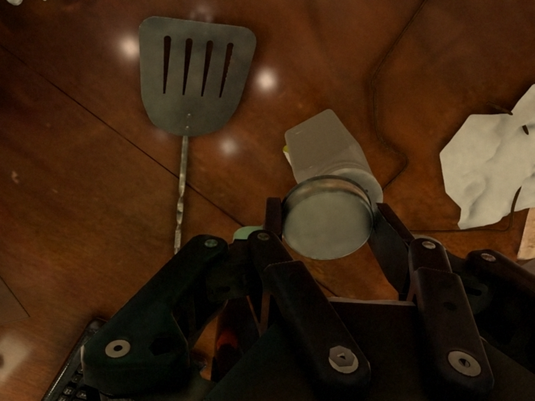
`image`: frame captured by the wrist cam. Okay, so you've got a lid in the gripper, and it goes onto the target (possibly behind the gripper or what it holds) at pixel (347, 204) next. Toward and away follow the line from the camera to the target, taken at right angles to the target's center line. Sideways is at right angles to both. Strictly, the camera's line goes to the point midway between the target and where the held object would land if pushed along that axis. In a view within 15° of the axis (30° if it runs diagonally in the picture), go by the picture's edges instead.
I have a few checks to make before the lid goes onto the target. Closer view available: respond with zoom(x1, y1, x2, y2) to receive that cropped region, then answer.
zoom(230, 100, 450, 320)
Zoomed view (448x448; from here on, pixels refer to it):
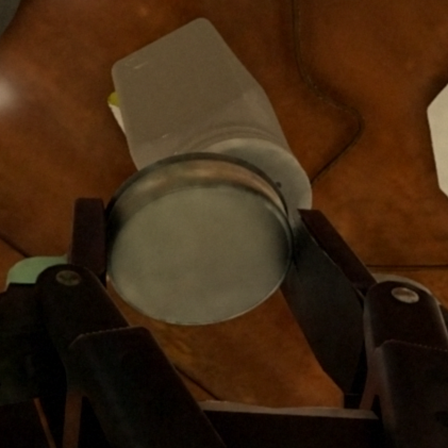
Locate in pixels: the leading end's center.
(193, 230)
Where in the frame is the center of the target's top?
(240, 212)
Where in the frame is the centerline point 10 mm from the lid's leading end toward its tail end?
(198, 257)
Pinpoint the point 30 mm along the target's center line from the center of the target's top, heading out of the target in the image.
(273, 277)
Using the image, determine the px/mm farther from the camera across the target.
3.1
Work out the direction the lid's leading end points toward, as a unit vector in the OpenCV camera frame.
[0.02, -0.59, 0.81]
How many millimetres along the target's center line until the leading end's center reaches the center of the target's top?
17 mm
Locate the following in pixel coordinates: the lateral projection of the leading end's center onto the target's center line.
(258, 247)
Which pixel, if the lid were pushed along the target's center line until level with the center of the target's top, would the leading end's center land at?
(180, 196)
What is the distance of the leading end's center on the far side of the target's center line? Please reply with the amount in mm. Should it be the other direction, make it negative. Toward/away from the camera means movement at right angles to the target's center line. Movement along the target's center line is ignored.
-12
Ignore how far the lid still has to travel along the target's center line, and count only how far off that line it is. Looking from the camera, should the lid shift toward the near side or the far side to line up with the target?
Far side
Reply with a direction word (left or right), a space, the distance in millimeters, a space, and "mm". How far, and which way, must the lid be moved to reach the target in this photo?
right 12 mm
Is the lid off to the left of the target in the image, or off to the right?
It's off to the left.
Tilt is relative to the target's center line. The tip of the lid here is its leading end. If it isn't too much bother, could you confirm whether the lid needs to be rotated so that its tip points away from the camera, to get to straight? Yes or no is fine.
Yes
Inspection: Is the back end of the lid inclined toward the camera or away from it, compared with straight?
The back end is inclined 5° away from the camera.
